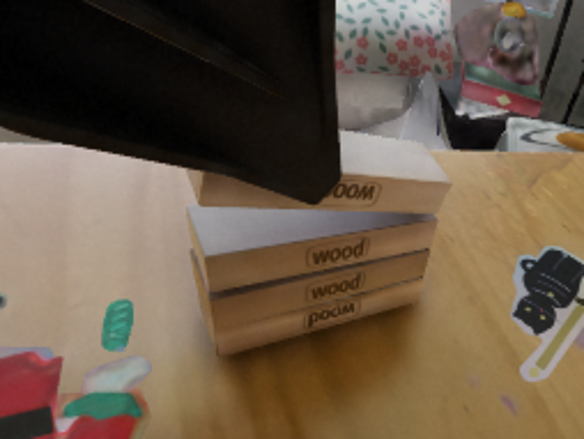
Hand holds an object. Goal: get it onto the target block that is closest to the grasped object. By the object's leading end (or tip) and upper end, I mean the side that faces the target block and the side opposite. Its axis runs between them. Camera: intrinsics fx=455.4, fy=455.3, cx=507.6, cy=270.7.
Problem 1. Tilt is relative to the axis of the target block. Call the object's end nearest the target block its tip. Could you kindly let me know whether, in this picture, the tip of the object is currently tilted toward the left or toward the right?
The tip is tilted toward the left.
